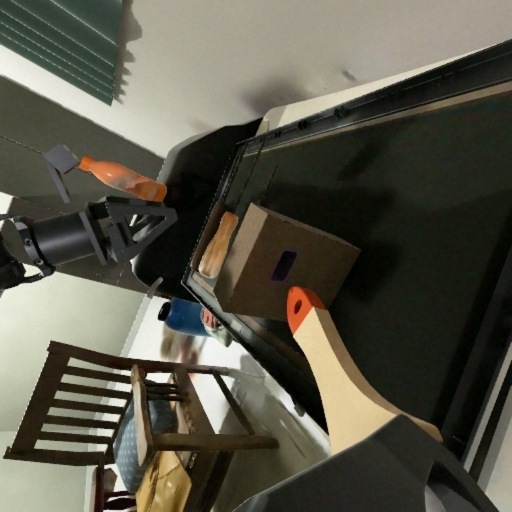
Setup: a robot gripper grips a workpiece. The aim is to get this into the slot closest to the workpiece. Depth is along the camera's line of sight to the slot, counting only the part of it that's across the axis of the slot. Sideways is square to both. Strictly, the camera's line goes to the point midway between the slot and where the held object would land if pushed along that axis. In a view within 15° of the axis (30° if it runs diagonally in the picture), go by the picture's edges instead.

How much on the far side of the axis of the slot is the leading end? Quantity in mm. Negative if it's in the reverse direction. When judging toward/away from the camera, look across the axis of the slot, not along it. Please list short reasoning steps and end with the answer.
Leading end at [294, 290], slot at [284, 266]
Gap along the axis ≈ 19.1 mm
Pushed straight in, it lands at [281, 276]
Its miss has a component of 5.0 px away from the camera
Scale that way ≈ 1.09 px/mm
Offset = 5.0 / 1.09 = 4.6 mm
Answer: 4.6
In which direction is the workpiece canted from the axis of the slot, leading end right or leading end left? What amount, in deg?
11° right
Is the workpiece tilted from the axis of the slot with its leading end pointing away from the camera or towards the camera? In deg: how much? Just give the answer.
13° away
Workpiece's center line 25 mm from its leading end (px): [305, 312]
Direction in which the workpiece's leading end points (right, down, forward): [-0.11, -0.41, 0.91]
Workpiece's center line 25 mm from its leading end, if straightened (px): [316, 312]
